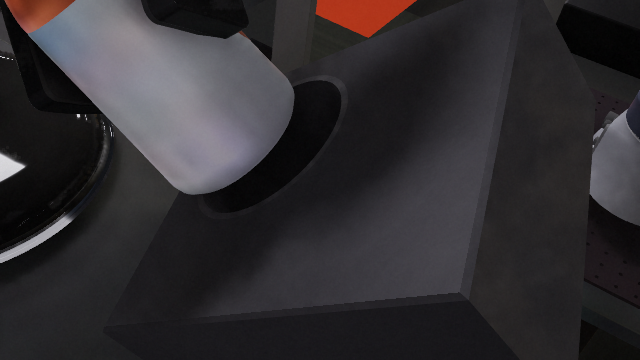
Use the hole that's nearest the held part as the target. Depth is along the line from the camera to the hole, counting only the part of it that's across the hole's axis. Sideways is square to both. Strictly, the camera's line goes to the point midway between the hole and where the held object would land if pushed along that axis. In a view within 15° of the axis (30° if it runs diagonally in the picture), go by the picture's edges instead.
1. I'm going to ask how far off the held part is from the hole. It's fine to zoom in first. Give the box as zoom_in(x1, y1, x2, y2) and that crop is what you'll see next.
zoom_in(0, 0, 350, 350)
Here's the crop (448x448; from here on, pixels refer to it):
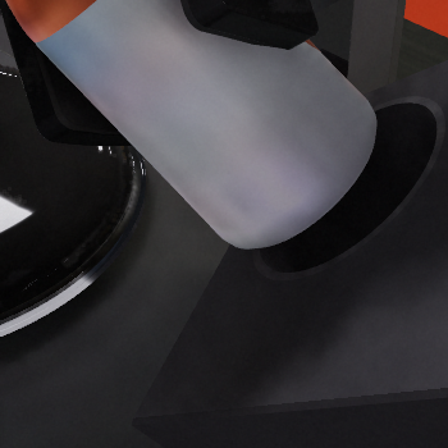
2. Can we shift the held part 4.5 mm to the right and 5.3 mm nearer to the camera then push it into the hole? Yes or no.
Yes. It's already straight, so go ahead.
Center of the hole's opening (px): (344, 183)
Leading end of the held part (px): (306, 180)
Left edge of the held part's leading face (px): (237, 244)
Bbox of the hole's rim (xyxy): [259, 103, 436, 272]
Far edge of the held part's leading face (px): (282, 153)
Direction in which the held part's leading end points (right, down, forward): [0.57, 0.63, 0.53]
